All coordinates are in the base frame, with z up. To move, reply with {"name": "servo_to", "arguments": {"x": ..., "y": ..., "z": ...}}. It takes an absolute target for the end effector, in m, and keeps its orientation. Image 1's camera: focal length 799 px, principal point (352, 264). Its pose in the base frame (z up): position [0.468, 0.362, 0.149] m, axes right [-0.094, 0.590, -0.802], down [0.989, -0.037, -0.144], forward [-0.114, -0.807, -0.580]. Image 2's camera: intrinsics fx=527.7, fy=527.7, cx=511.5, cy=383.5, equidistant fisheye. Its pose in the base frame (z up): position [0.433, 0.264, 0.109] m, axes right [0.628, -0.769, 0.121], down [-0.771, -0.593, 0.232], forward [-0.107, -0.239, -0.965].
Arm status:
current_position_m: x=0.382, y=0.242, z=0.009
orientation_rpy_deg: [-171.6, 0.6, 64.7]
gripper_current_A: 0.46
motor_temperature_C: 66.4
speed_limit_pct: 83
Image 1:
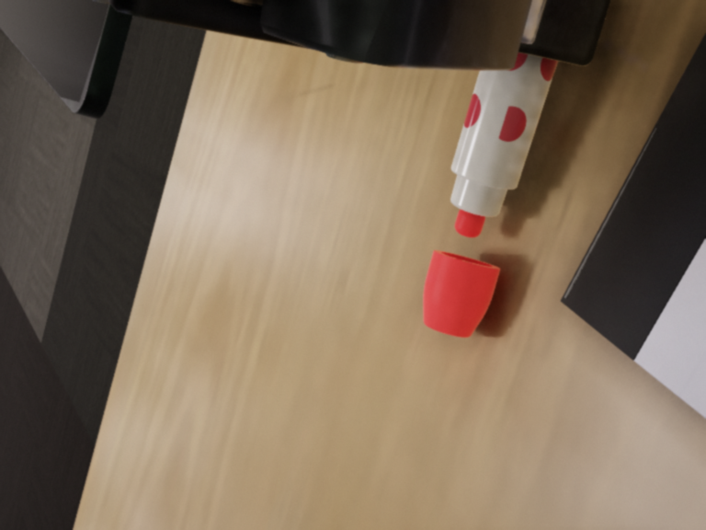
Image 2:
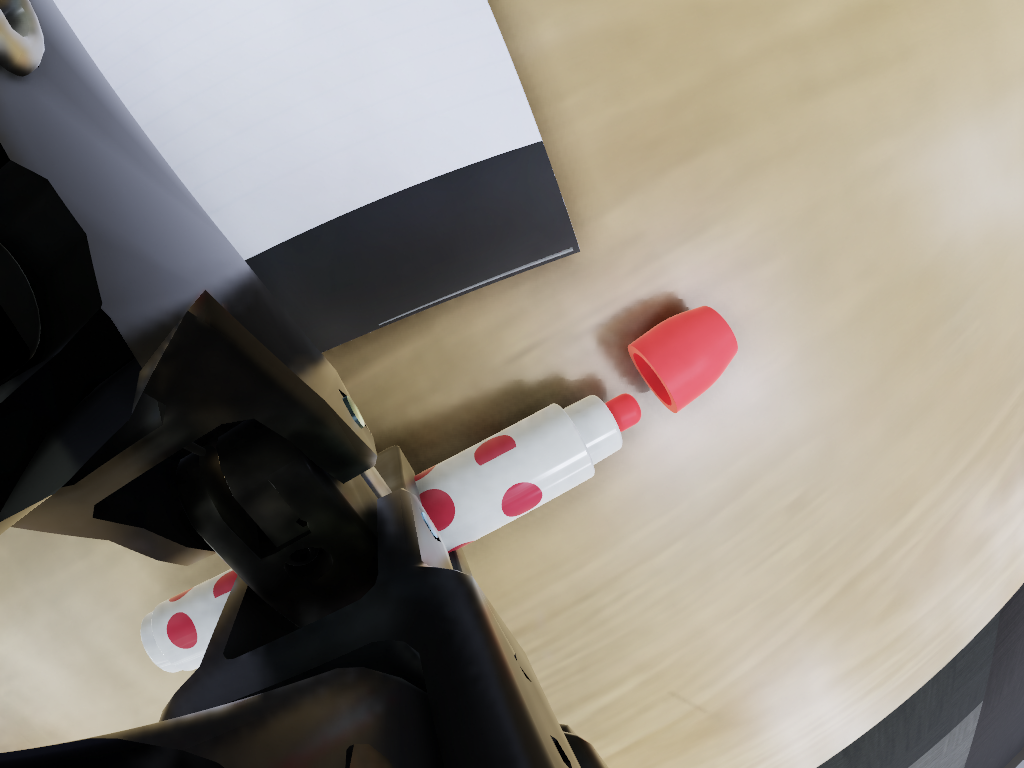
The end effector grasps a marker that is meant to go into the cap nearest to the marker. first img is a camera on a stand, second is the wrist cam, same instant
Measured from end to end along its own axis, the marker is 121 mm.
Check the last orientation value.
[-171.6, 0.6, 64.7]
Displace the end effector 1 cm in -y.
{"name": "servo_to", "arguments": {"x": 0.382, "y": 0.232, "z": 0.009}}
